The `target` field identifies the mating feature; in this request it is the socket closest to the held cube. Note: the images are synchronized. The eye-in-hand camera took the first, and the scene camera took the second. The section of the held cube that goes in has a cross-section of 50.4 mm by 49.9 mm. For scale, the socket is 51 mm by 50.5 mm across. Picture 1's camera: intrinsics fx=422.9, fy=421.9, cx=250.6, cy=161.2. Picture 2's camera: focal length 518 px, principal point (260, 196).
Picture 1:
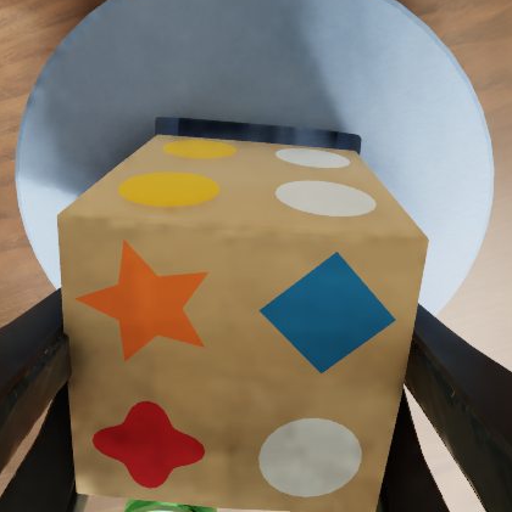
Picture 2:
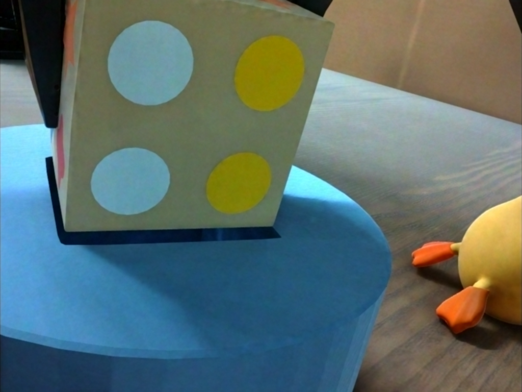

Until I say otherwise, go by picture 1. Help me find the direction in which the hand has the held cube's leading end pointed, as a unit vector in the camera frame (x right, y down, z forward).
[0.03, -0.28, 0.96]
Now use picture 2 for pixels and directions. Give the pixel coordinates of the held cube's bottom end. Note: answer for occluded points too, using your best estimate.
(154, 181)
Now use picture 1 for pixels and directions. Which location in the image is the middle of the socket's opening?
(249, 217)
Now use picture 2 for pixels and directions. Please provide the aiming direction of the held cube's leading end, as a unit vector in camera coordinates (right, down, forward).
[-0.23, 0.87, 0.44]
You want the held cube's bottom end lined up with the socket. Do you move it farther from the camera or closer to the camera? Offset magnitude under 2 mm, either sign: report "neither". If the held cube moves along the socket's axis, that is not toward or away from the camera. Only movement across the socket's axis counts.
Closer
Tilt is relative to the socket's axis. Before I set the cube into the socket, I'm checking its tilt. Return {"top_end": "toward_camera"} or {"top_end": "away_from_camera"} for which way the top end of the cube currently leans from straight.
{"top_end": "toward_camera"}
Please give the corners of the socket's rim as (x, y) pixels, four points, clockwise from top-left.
(44, 155), (215, 163), (285, 239), (57, 246)
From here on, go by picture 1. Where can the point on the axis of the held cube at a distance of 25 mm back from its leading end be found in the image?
(243, 286)
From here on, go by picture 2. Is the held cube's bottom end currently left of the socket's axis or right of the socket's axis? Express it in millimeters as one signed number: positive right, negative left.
-0.7
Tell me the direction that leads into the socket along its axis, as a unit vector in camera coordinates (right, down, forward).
[-0.19, 0.91, 0.36]
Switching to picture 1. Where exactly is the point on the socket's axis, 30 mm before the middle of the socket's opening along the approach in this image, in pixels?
(243, 292)
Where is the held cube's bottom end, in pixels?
(247, 232)
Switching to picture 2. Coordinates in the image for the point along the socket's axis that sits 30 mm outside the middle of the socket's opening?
(170, 78)
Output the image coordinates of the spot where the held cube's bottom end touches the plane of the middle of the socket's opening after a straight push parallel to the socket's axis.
(153, 189)
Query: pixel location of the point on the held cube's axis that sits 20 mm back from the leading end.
(165, 108)
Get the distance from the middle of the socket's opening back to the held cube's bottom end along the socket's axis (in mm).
2.3
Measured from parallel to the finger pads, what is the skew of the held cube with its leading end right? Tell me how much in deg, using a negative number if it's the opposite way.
-2
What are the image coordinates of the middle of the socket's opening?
(155, 194)
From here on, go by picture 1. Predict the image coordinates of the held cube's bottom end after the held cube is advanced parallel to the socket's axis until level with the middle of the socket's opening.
(247, 227)
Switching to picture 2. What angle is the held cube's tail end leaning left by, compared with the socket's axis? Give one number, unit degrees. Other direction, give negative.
-1
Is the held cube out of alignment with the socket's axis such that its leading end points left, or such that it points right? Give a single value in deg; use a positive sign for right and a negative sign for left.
-1
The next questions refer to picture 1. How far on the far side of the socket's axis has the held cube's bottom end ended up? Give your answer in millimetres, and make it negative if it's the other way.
3.3
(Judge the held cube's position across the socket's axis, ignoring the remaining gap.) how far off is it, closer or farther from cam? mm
farther, 3.3 mm
